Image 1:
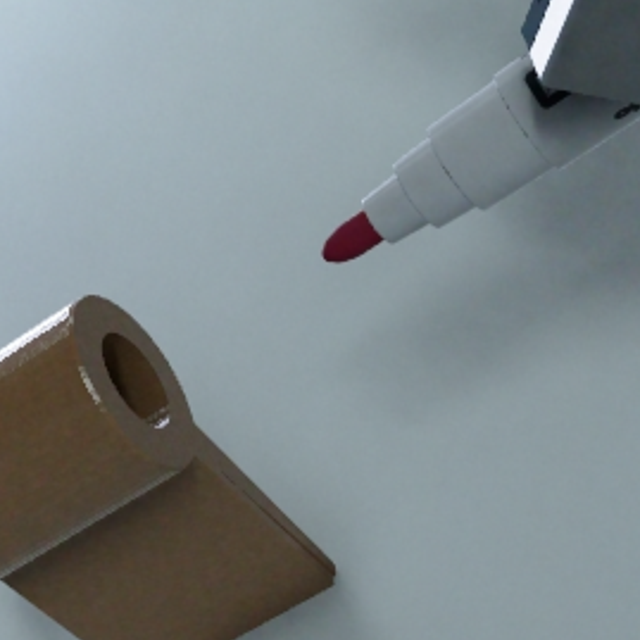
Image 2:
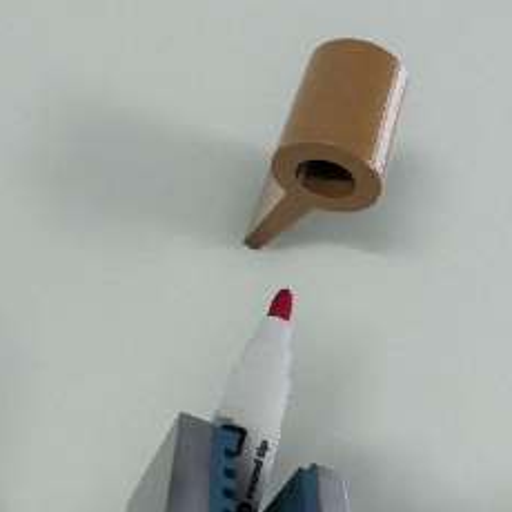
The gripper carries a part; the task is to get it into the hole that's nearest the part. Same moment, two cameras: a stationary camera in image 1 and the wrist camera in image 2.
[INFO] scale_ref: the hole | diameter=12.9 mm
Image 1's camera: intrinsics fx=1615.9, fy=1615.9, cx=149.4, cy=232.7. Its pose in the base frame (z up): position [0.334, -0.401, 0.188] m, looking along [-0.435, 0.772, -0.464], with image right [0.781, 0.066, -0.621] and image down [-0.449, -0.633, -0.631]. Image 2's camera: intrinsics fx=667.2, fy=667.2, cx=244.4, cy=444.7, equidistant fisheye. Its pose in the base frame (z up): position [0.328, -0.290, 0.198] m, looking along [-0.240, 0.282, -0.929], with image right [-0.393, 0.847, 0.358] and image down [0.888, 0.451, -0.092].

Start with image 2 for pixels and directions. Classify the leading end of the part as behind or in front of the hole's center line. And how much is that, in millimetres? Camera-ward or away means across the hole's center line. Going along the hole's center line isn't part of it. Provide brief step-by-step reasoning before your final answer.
Image 2: leading end at (286, 289), hole at (325, 179)
Image 1: leading end at (324, 257), hole at (136, 379)
Let g be the gap along the axis, d the offset away from image 2's camera, and s the offset to the right in image 2
s ≈ -0.8 mm
In image 2 it looks 21.8 mm out along the axis: 0.81 g + 0.58 d = 21.8
In image 1 it looks -0.4 mm across the axis (down is positive): 0.62 d - 0.79 s = -0.4
Solving: g = 28.1 mm, d = -1.7 mm
So: 1.7 mm in front
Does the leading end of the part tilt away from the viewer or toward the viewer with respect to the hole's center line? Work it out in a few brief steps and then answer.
Leading end at (286, 289)
30 mm back along its center line: (242, 439)
If it were straight, that would be at (239, 439)
The difference has a component of 1.0 px toward the viewer
At about 1.22 px/mm, that's 1.0 / 1.22 = 0.8 mm
Its back end leans asin(0.8 / 30) = 2° that way, so its leading end points away from the viewer
So: away
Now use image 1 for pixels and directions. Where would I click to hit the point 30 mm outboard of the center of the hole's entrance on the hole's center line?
(344, 249)
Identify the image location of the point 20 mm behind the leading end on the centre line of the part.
(473, 158)
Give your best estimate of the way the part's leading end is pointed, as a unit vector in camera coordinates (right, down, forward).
[-0.76, 0.54, 0.35]
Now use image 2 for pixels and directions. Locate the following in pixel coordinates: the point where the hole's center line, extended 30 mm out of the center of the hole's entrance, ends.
(286, 303)
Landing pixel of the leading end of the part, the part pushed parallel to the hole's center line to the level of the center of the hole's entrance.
(323, 174)
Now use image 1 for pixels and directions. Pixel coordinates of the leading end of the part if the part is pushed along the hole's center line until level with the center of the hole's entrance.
(129, 380)
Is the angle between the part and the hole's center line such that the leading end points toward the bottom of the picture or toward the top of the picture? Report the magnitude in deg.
1 degree down
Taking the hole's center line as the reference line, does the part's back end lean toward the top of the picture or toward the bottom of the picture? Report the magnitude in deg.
1 degree up
